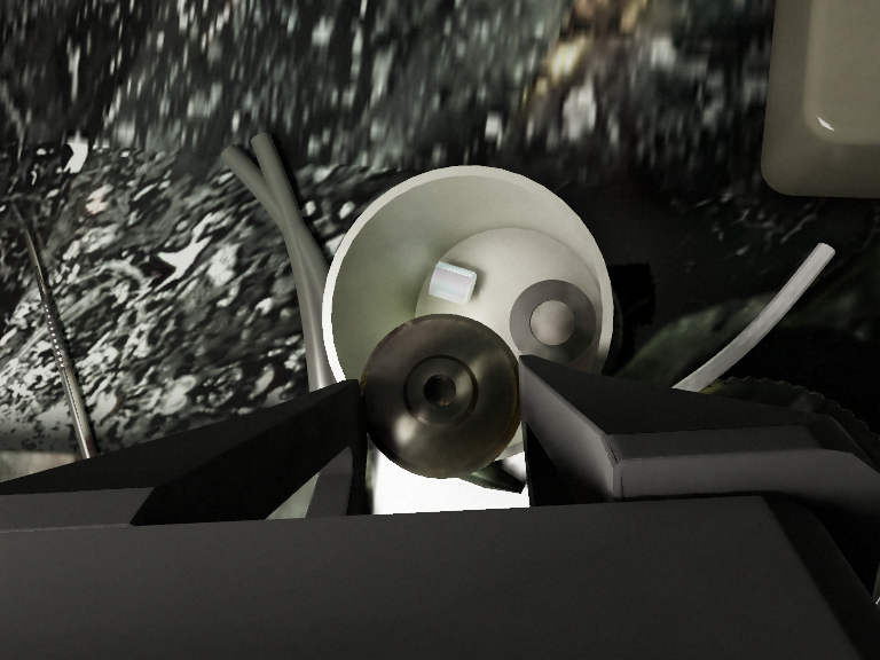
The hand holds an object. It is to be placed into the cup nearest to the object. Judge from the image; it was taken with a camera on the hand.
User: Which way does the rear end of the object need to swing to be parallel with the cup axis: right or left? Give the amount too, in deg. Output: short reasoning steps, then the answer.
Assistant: Leading end at [442, 396]
10 mm back along its center line: [438, 387]
If it were straight, that would be at [428, 400]
The difference has a component of 9.3 px right
At about 5.41 px/mm, that's 9.3 / 5.41 = 1.7 mm
Its rear end leans asin(1.7 / 10) = 10° that way, so its leading end points left
=> Left, 10 degrees
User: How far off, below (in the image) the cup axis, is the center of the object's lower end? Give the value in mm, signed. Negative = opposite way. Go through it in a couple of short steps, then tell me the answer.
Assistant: Leading end at [442, 396], cup at [460, 314]
Gap along the axis ≈ 7.3 mm
Pushed straight in, it lands at [452, 394]
Its miss has a component of 80.4 px down in the image
Scale that way ≈ 4.98 px/mm
Offset = 80.4 / 4.98 = 16.1 mm
=> +16.1
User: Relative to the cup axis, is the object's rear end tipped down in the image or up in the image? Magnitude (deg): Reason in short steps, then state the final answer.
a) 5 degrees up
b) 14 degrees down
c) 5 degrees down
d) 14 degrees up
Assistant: Leading end at [442, 396]
10 mm back along its center line: [438, 387]
If it were straight, that would be at [428, 400]
The difference has a component of 13.4 px up in the image
At about 5.63 px/mm, that's 13.4 / 5.63 = 2.4 mm
Its rear end leans asin(2.4 / 10) = 14° that way, so its leading end points down in the image
=> d
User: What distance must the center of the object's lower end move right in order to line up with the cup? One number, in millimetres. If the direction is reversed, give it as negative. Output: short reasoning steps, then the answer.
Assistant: Leading end at [442, 396], cup at [460, 314]
Gap along the axis ≈ 7.3 mm
Pushed straight in, it lands at [452, 394]
Its miss has a component of 8.3 px left
Scale that way ≈ 4.84 px/mm
Offset = 8.3 / 4.84 = 1.7 mm
=> +1.7
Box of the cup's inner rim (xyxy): [331, 175, 602, 453]
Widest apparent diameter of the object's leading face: 162 px
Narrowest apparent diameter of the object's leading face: 158 px
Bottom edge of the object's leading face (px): [441, 479]
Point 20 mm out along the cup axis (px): [433, 308]
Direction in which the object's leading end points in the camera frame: [0.08, 0.26, 0.96]
